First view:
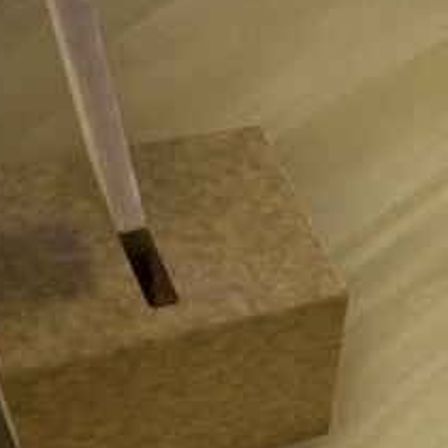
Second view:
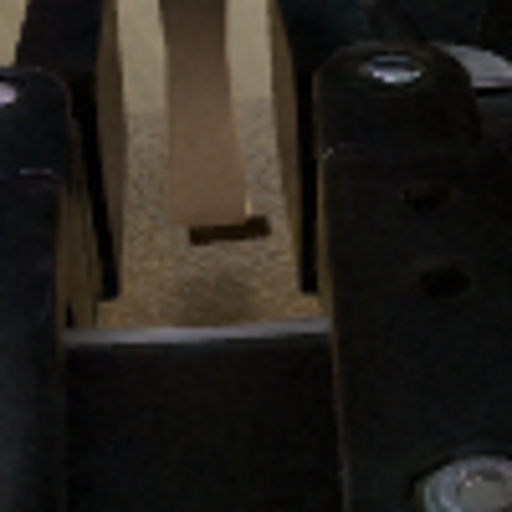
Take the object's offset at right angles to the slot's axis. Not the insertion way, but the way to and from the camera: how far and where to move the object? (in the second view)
1.8 mm farther from the camera
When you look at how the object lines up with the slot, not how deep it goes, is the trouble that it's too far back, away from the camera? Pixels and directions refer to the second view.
No
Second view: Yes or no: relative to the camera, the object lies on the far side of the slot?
No
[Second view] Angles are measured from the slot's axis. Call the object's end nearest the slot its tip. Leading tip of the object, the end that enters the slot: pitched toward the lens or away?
Away
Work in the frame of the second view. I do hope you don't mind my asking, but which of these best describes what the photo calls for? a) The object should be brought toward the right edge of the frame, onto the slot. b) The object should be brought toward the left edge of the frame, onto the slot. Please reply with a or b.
a
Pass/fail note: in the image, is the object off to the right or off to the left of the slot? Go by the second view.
Off to the left
